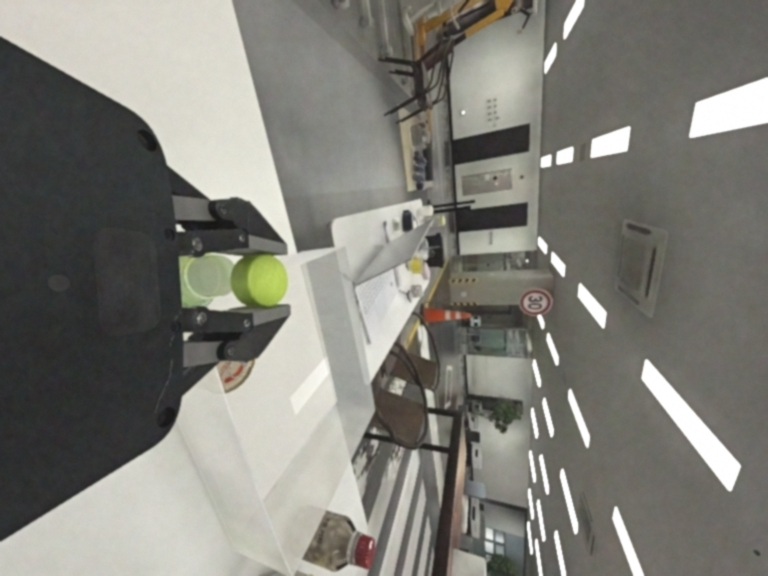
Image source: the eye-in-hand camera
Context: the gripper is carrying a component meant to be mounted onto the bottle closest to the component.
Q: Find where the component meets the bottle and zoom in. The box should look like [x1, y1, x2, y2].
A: [130, 200, 280, 350]
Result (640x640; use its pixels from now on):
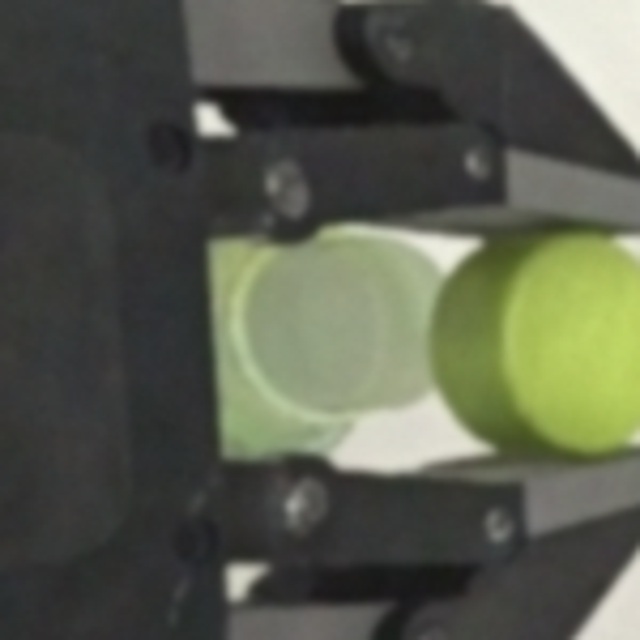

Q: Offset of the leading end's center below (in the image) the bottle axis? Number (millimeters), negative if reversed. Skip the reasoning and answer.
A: 4.3

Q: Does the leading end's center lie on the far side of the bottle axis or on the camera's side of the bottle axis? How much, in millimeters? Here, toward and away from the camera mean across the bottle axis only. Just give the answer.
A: camera's side, 2.0 mm

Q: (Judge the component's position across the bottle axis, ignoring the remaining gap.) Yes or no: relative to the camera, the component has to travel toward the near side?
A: No
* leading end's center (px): [530, 345]
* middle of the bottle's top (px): [385, 322]
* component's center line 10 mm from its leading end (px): [585, 343]
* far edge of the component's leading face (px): [616, 340]
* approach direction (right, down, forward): [-0.93, 0.03, 0.36]
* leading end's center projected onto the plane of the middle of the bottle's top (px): [375, 352]
